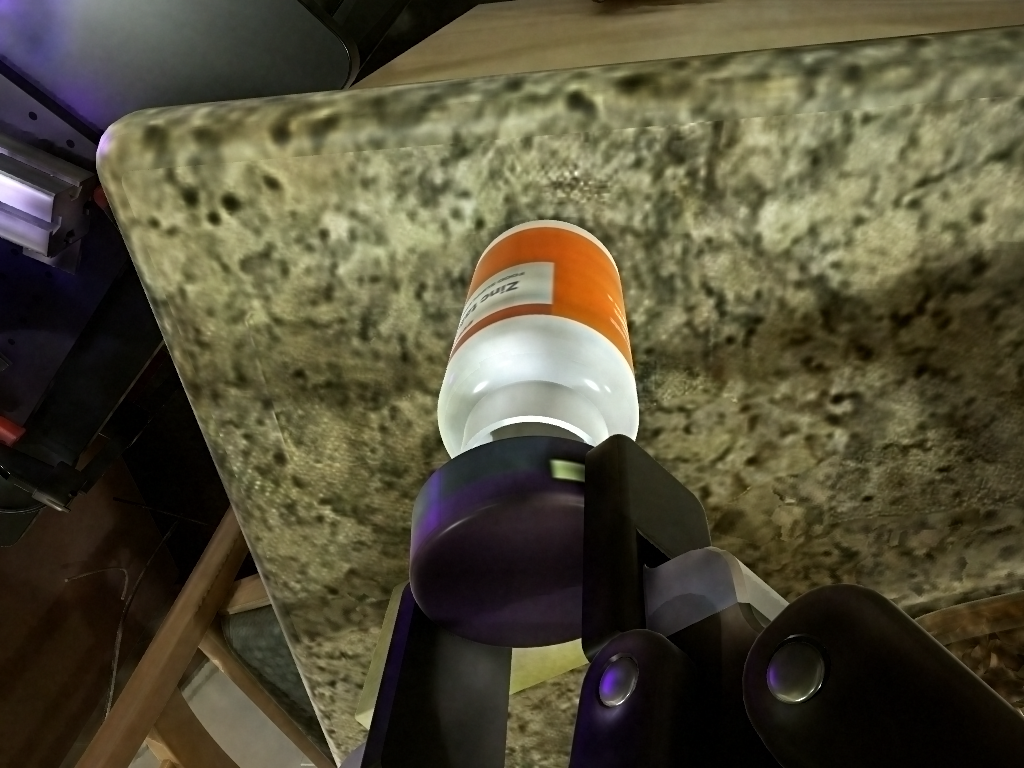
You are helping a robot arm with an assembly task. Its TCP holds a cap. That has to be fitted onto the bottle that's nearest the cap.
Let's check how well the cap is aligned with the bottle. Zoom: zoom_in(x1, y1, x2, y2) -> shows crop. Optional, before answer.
zoom_in(340, 220, 800, 680)
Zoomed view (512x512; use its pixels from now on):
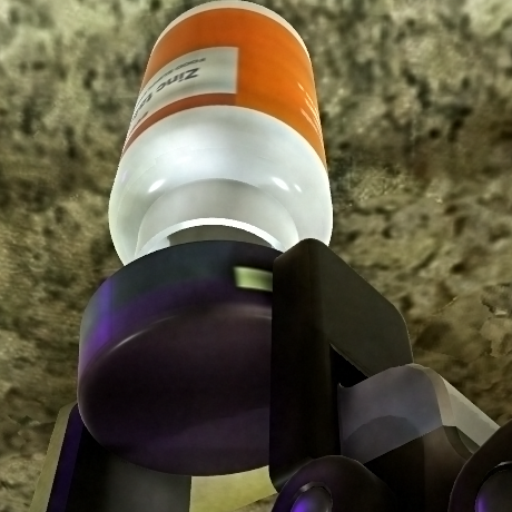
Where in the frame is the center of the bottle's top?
[215, 288]
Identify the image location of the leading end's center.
[208, 330]
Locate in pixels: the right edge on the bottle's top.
[301, 294]
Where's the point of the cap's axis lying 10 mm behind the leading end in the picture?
[214, 384]
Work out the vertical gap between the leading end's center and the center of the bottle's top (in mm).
29.7
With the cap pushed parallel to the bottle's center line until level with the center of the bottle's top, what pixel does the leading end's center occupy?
[216, 221]
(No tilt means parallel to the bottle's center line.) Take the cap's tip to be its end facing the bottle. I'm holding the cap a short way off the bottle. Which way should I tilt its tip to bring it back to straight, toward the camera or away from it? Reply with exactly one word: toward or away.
away
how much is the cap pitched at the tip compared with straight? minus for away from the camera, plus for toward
+6°
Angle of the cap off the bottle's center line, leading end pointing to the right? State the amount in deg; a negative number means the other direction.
-8
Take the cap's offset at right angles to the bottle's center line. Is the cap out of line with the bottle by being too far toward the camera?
Yes
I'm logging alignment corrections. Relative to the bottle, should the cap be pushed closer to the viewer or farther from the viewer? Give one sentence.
It should be pushed farther from the viewer.
